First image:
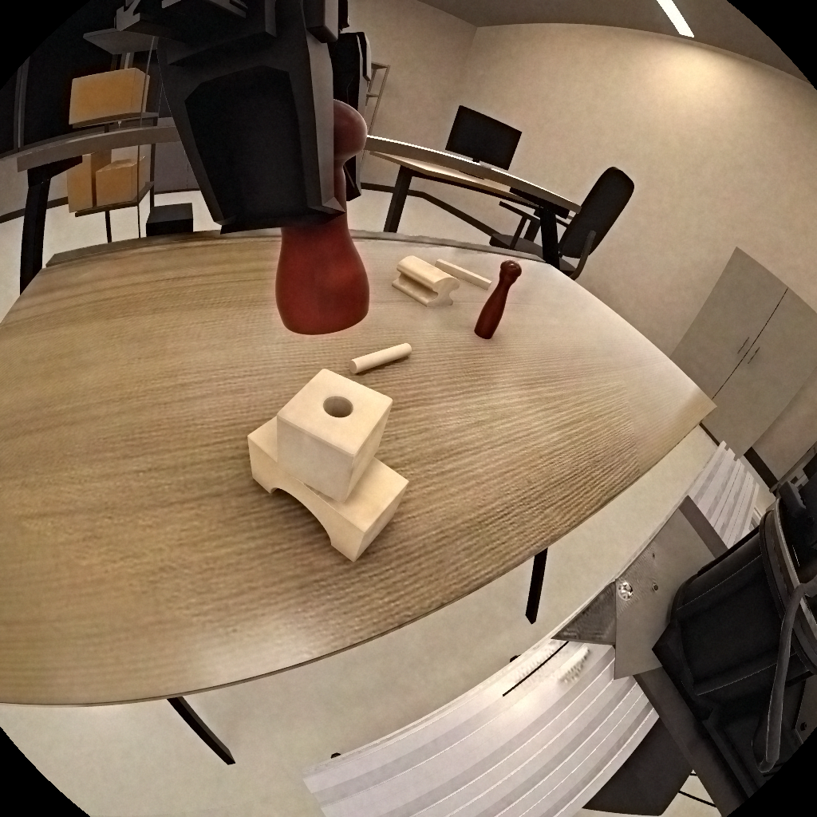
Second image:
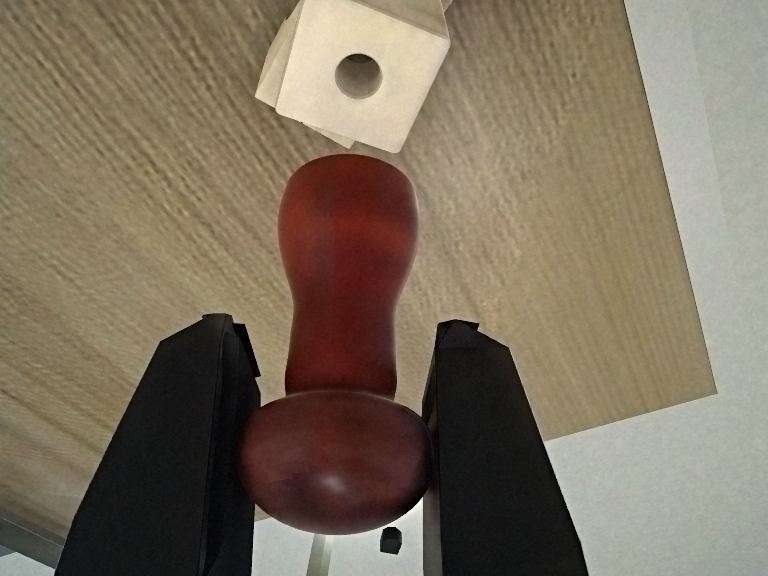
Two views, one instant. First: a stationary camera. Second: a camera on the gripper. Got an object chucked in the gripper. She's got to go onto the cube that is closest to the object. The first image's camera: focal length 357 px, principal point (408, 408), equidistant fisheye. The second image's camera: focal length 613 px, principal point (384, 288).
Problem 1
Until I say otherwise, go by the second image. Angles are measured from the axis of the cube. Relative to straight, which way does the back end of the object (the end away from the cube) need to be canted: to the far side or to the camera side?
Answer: Camera side

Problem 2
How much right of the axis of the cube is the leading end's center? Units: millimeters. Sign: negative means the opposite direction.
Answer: -0.7

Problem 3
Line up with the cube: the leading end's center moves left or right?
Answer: right

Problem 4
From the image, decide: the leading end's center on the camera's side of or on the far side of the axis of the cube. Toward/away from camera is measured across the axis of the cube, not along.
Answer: far side

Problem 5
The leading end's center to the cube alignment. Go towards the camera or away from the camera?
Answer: towards

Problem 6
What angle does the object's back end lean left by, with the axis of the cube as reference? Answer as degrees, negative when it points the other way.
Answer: +1
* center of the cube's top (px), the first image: (337, 405)
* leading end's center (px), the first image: (325, 314)
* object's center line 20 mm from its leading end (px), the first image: (316, 244)
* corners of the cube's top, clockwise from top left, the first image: (274, 413), (324, 365), (395, 398), (355, 456)
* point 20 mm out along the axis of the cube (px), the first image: (346, 356)
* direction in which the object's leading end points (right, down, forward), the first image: [0.01, 0.75, 0.66]
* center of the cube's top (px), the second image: (358, 79)
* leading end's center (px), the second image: (350, 197)
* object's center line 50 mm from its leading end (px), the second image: (335, 478)
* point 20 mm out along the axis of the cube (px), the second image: (356, 126)
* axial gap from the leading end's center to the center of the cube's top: 31.5 mm
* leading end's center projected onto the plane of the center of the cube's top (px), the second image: (354, 113)
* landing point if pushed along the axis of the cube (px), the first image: (314, 398)

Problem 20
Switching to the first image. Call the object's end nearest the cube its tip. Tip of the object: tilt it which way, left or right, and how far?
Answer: 15° to the left
